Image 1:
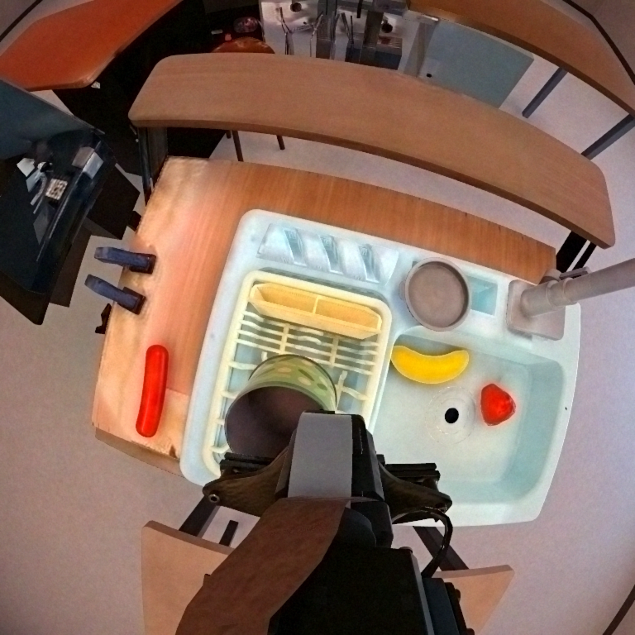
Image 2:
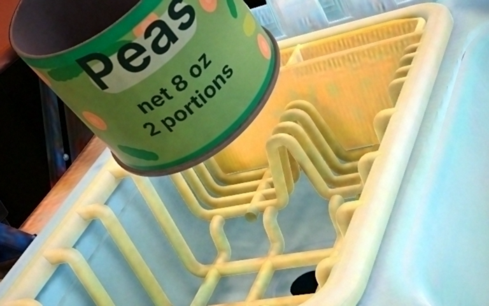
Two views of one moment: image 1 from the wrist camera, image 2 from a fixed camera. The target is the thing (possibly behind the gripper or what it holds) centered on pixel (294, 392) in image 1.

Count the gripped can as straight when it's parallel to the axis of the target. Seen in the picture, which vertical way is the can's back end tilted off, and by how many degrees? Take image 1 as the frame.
Down, 16°
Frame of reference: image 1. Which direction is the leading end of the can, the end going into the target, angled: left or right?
right
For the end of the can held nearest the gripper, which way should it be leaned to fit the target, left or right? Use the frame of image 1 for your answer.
right
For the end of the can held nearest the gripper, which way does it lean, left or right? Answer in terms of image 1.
left
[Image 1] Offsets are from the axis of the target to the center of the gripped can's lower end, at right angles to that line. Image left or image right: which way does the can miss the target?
Image left
